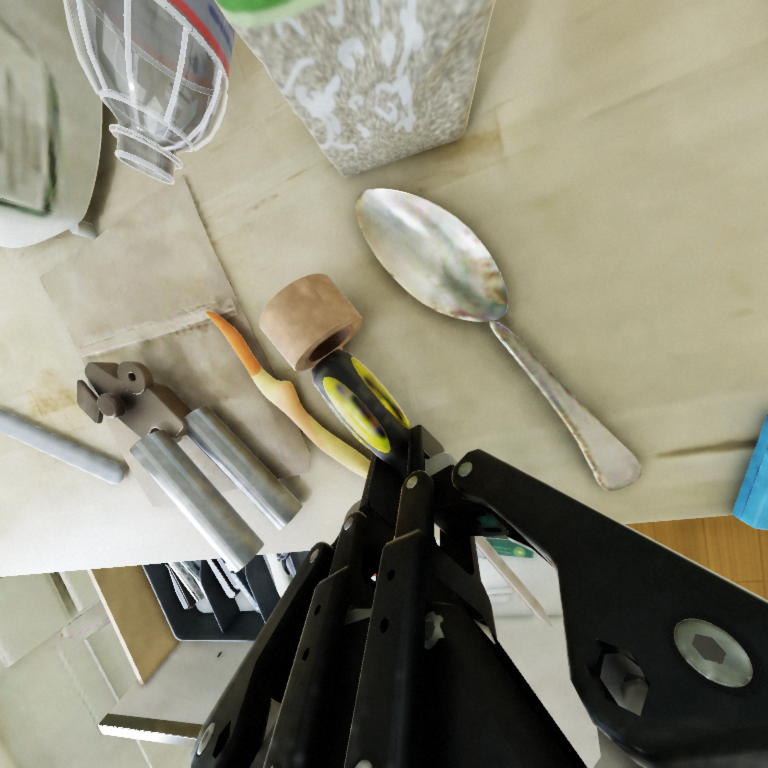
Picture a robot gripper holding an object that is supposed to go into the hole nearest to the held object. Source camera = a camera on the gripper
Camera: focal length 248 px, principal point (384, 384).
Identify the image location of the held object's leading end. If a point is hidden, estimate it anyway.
(324, 358)
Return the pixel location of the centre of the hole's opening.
(330, 345)
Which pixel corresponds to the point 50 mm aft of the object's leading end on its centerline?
(387, 433)
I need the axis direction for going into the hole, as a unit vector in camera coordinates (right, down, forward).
[-0.63, -0.78, -0.01]
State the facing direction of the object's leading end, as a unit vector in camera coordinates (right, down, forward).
[-0.64, -0.76, -0.08]
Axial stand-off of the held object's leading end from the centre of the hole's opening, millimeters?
2.7 mm
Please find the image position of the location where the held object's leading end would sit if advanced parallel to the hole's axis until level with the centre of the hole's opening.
(320, 354)
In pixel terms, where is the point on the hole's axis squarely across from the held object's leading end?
(333, 349)
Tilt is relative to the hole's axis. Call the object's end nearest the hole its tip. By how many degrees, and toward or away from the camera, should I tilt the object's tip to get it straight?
4 degrees, away from the camera.
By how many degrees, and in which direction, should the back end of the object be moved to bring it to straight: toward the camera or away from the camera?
4°, toward the camera
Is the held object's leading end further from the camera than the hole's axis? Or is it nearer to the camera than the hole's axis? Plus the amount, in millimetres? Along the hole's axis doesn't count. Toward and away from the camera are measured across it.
further, 3.1 mm
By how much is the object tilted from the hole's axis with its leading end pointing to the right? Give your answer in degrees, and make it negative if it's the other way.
-1
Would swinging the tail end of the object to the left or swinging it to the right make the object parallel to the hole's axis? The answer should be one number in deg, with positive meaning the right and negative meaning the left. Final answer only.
-1
